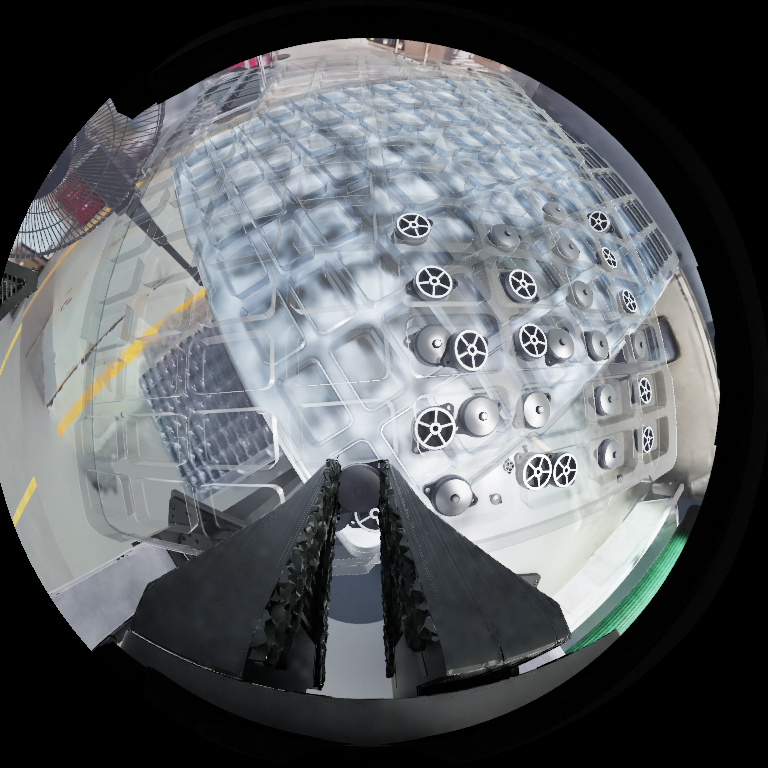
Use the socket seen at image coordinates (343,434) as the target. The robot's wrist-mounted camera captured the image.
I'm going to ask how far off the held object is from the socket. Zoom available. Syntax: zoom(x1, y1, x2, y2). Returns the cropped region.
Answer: zoom(270, 350, 540, 620)
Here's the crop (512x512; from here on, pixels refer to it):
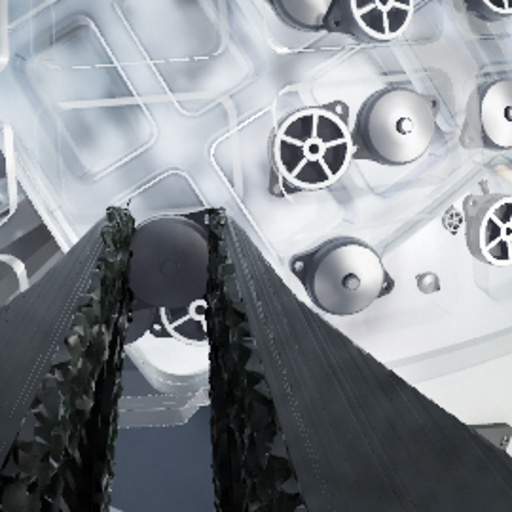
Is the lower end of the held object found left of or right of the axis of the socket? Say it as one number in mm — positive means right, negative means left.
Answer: 6
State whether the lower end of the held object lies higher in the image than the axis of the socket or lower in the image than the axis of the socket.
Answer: Lower
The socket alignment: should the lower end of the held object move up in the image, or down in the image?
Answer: Up
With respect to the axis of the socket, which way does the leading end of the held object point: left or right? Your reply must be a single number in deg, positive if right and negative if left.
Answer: -0.5
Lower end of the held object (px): (169, 258)
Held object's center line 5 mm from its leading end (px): (169, 263)
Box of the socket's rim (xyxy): [36, 87, 246, 228]
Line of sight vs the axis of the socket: 5.2°
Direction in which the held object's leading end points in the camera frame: [-0.08, 0.16, 0.98]
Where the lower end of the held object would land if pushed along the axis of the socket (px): (169, 254)
